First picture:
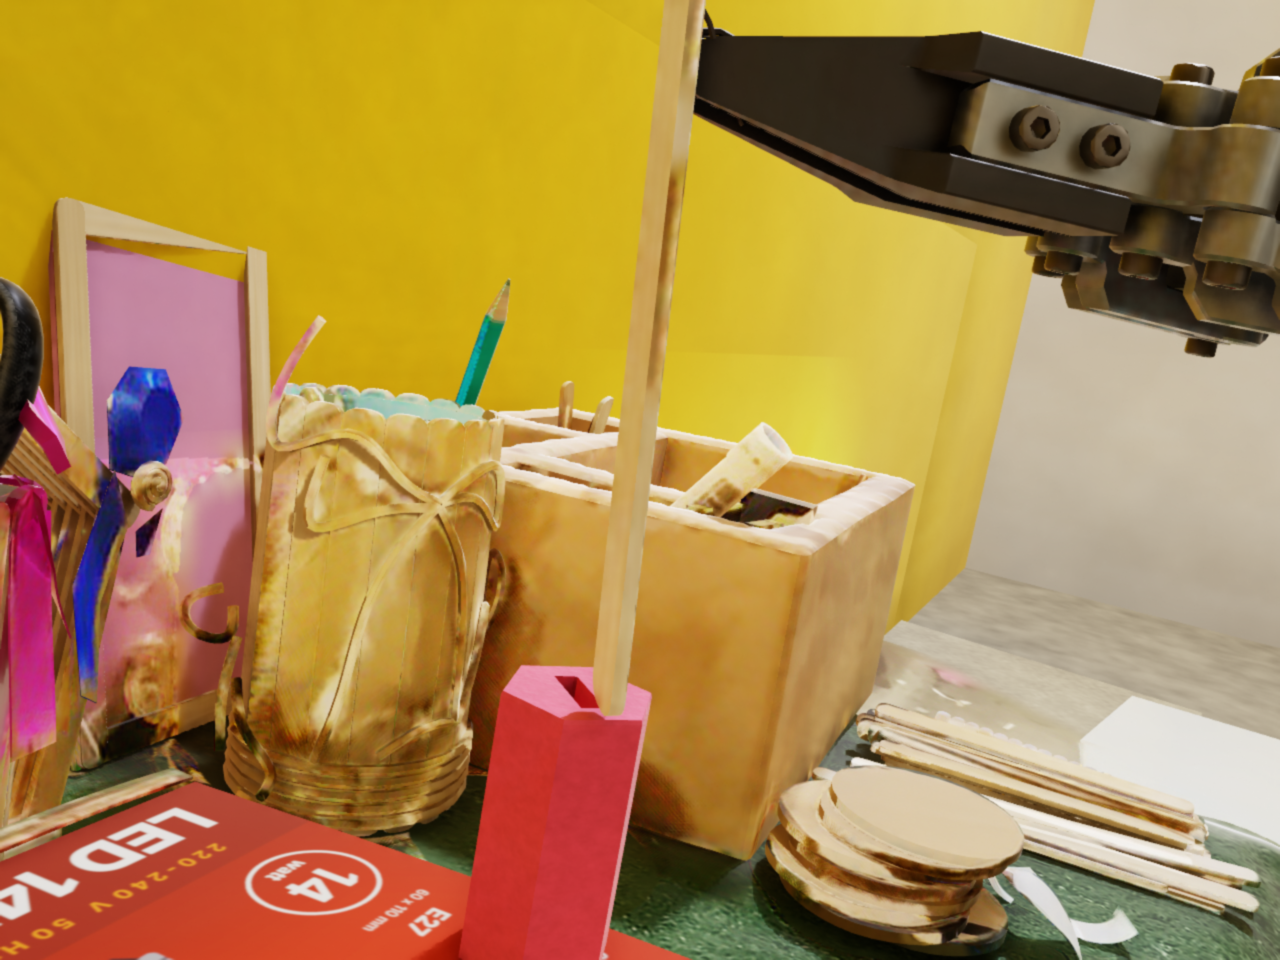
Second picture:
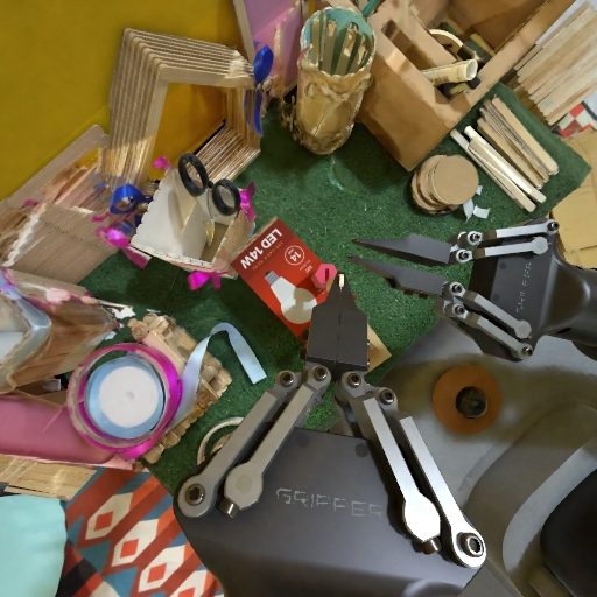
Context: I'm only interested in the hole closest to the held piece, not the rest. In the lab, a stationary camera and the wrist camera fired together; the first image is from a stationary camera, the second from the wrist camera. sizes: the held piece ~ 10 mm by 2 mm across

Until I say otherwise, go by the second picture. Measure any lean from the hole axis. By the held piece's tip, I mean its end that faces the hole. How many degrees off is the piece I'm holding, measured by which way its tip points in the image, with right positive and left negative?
5.1°
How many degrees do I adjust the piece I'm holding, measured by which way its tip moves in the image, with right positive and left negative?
-5.1°
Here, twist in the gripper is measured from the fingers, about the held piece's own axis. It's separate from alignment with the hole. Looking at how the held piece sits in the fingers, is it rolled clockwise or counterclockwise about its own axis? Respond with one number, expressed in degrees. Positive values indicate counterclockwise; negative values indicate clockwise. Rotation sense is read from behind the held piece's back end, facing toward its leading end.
3.1
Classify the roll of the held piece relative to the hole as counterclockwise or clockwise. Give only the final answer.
clockwise
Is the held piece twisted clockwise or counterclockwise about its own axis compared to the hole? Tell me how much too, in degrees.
clockwise, 6.8 deg
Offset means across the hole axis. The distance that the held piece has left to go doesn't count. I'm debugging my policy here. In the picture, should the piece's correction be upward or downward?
Upward
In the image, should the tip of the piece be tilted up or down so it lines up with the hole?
down
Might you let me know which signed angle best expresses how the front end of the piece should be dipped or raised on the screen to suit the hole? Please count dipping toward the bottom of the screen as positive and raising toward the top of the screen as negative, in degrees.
+2.8°
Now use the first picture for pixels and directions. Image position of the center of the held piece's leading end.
(606, 708)
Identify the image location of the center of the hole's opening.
(579, 691)
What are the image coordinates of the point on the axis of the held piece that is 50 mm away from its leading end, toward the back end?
(648, 331)
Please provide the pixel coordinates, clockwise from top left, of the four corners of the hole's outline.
(554, 675), (577, 676), (605, 708), (581, 708)
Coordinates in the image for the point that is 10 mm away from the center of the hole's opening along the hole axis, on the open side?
(590, 623)
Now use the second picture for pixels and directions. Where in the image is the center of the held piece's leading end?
(327, 285)
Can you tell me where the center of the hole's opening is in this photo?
(327, 274)
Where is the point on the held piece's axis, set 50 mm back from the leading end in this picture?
(331, 284)
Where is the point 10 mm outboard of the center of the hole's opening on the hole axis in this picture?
(328, 273)
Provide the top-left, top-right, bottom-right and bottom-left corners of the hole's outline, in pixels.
(325, 268), (328, 268), (329, 280), (325, 281)
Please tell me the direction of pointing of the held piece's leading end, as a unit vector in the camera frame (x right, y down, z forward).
[0.04, -0.04, 1.00]
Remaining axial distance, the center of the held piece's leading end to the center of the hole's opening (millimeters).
1.8 mm
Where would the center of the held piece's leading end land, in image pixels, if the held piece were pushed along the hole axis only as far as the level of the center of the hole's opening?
(327, 285)
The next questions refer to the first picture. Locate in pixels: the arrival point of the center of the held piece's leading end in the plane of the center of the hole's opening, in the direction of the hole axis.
(604, 720)
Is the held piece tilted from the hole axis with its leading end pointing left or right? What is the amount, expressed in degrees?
right, 3.6 deg
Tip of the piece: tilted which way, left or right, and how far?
3.6° to the right
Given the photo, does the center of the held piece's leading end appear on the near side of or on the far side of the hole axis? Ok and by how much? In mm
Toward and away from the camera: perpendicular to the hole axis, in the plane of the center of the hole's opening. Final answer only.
near side, 9.0 mm
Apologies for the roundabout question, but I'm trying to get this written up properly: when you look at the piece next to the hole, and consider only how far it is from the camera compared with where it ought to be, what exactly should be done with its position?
Move it farther from the camera
